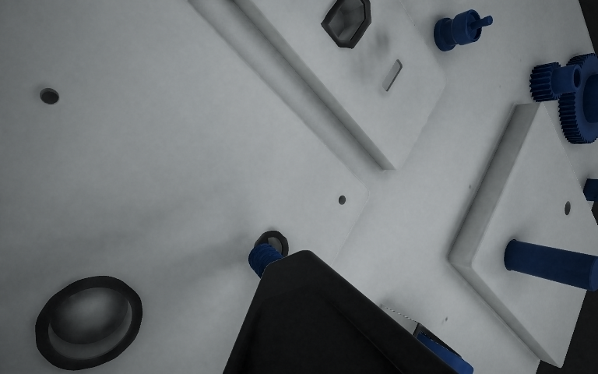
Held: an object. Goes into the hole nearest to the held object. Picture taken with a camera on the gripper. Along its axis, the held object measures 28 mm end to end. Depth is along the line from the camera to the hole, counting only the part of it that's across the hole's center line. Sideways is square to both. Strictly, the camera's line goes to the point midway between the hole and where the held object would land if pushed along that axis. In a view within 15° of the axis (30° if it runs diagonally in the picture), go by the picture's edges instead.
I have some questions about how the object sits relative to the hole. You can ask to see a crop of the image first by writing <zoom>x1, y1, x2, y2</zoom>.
<zoom>170, 190, 300, 320</zoom>
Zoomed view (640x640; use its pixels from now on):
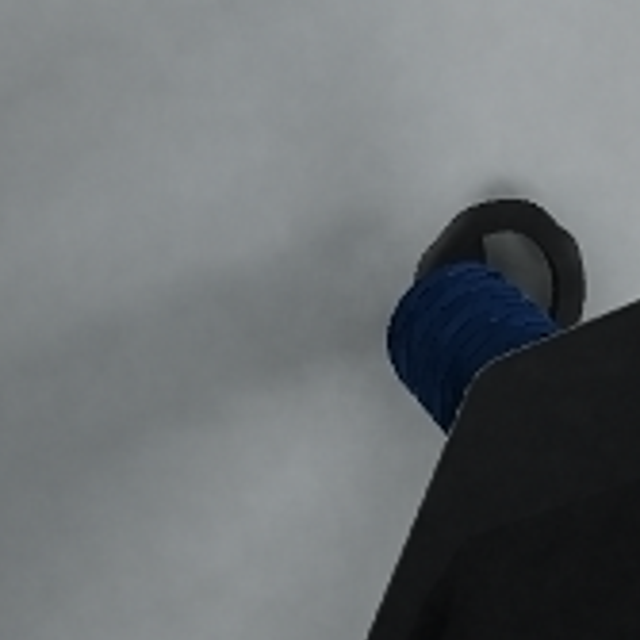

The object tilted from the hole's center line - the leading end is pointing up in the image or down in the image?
Up

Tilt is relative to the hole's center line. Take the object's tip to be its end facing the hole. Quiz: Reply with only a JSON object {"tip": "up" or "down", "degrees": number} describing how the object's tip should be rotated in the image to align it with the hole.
{"tip": "down", "degrees": 8}

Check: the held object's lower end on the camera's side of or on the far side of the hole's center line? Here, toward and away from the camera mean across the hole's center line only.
Camera's side

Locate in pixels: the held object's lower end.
(451, 326)

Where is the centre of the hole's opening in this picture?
(500, 300)

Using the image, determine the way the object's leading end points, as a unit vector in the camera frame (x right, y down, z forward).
[-0.46, -0.18, 0.87]

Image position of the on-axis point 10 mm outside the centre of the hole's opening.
(583, 338)

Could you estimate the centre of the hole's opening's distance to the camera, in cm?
11.0 cm

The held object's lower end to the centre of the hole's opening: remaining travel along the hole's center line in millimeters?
7.8 mm

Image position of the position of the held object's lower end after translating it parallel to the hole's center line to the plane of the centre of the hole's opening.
(391, 296)

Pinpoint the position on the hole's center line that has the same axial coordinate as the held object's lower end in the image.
(564, 330)

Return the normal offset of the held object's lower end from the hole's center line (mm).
7.6 mm
